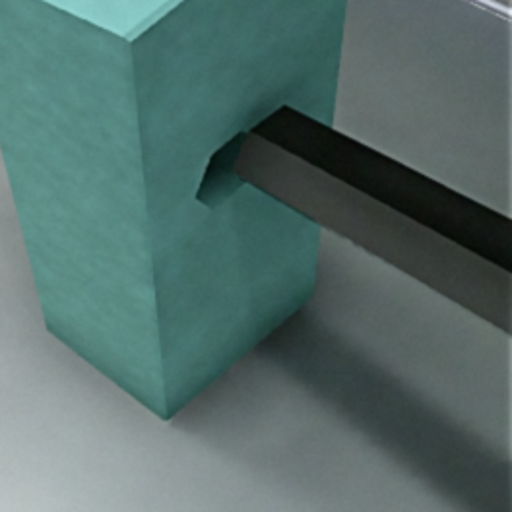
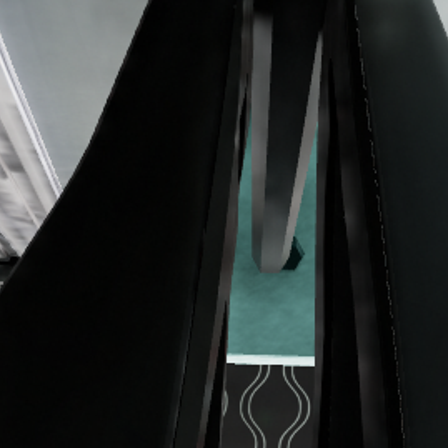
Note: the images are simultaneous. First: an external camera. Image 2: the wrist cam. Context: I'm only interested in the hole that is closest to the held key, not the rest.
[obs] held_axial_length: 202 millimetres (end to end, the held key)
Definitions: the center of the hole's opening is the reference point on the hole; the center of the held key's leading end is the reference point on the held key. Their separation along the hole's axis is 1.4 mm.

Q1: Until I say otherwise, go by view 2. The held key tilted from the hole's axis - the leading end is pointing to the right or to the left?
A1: left
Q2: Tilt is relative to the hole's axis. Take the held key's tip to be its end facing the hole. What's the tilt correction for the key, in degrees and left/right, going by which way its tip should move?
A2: 3.3° right
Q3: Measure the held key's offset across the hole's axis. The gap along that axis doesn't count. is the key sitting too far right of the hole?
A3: no
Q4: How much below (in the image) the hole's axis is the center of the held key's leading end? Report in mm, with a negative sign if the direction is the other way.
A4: 1.1
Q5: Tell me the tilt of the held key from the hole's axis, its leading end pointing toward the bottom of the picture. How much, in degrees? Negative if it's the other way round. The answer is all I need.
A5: -0.9
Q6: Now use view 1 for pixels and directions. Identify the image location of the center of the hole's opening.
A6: (229, 169)
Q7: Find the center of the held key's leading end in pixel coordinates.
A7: (266, 144)
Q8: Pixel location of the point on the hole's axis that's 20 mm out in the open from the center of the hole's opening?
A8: (413, 265)
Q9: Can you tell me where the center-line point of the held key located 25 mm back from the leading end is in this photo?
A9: (506, 276)
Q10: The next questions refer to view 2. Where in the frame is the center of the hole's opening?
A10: (285, 253)
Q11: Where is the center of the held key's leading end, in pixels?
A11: (270, 257)
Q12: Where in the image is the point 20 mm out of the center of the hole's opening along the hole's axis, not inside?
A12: (282, 236)
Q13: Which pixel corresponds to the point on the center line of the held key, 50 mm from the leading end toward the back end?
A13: (274, 211)
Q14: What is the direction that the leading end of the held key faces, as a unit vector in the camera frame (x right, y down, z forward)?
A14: [0.09, 0.41, 0.91]
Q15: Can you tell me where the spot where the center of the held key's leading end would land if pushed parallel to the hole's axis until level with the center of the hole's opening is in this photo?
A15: (270, 258)
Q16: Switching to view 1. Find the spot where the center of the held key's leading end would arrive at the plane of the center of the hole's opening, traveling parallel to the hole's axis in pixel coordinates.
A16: (254, 139)
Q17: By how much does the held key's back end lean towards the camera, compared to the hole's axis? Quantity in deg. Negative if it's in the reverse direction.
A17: 2.5
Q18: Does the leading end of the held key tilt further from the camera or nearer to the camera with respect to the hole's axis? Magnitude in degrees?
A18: further, 2.5°
